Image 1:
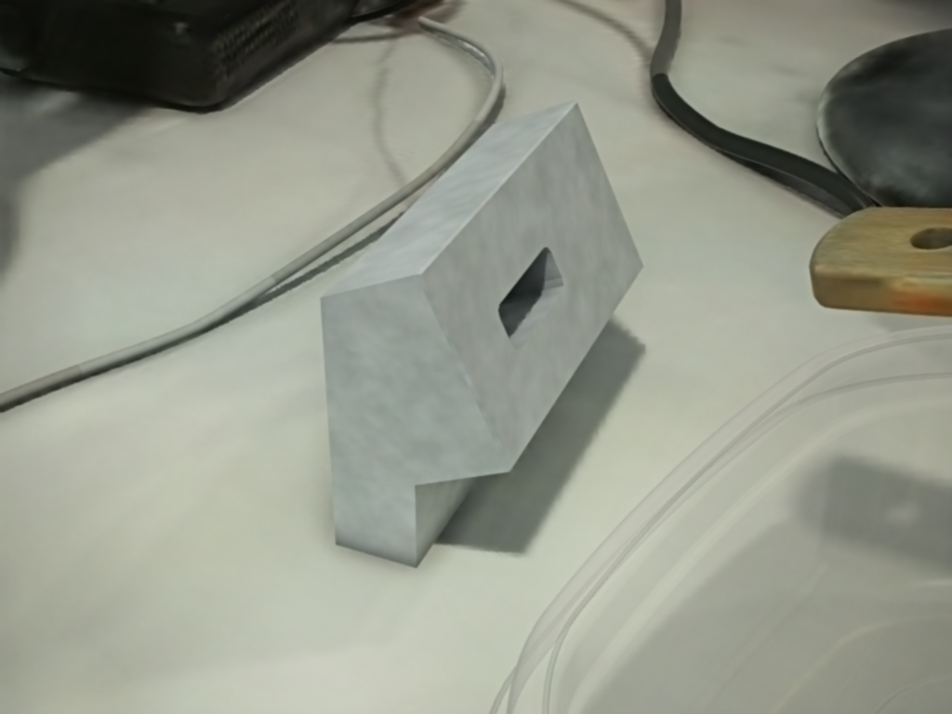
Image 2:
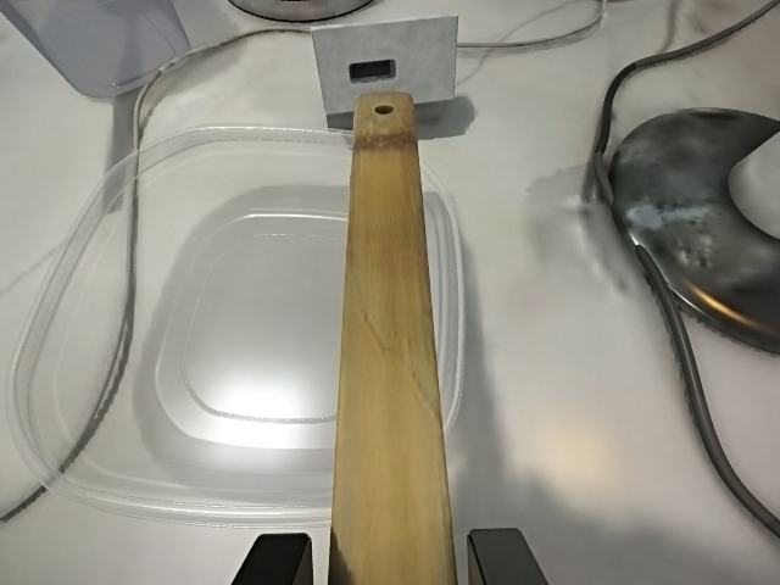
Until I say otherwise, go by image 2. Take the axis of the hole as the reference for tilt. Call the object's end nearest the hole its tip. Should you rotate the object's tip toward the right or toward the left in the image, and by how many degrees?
Toward the left, 9°
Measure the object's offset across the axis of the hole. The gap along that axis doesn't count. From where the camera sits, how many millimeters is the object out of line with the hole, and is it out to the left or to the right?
4 mm, to the left
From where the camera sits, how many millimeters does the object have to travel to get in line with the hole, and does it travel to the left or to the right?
4 mm, to the right
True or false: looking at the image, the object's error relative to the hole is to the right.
False
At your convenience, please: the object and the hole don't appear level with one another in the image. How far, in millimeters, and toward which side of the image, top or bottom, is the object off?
Toward the bottom, 2 mm
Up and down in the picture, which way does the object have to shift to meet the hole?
Up
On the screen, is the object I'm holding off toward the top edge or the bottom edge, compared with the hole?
bottom
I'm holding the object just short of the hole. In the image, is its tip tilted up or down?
Up
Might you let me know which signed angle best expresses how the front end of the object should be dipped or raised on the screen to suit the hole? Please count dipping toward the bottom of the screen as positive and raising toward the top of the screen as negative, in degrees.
+12°
